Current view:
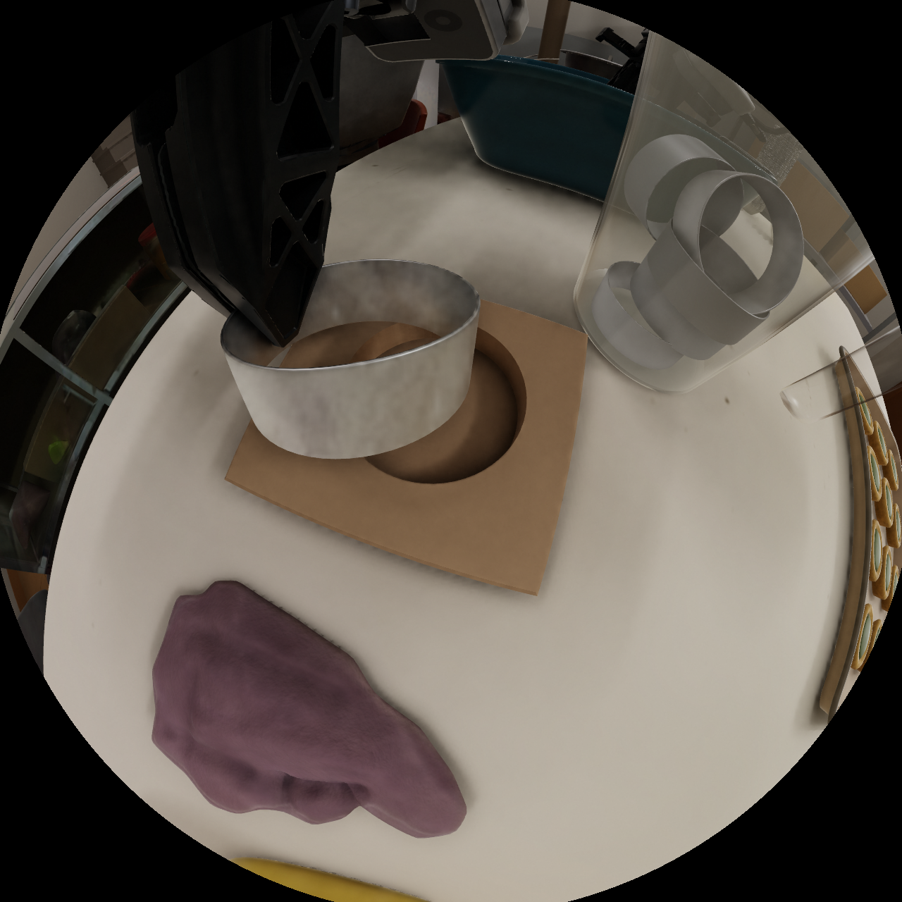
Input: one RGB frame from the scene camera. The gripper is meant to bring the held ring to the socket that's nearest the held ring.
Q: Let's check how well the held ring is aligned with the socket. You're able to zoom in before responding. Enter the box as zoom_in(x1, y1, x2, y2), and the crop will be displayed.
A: zoom_in(150, 100, 700, 650)
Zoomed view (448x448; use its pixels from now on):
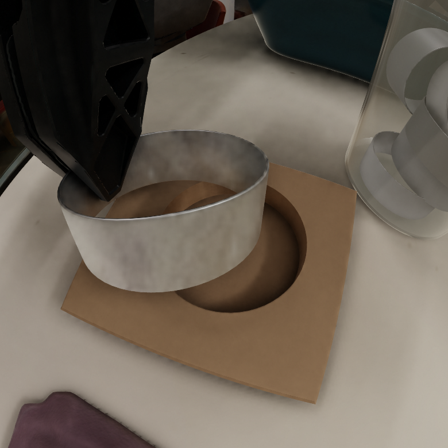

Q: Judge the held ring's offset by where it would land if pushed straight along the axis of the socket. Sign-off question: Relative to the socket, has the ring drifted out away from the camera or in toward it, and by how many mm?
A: In toward the camera, 1 mm

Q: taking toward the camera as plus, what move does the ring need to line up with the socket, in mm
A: -1 mm

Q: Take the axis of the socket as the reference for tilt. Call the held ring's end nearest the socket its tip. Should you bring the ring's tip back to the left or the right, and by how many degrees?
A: The right, 6.7°

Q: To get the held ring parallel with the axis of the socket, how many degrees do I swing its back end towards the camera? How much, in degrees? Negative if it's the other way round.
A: 21.2

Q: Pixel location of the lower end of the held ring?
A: (168,220)

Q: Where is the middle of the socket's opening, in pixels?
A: (230,235)

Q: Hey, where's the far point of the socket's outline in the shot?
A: (215,178)

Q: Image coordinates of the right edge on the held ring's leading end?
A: (257,212)

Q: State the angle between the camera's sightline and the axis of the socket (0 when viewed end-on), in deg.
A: 29.1°

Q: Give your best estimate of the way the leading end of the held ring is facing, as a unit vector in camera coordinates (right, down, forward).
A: [-0.07, 0.64, 0.76]

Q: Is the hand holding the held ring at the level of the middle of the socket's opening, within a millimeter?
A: no

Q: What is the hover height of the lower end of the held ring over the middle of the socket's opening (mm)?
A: 17 mm

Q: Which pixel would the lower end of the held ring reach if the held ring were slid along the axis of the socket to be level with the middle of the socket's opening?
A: (180,250)

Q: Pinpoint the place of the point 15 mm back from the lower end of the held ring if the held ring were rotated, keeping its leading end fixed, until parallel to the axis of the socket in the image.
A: (154,183)
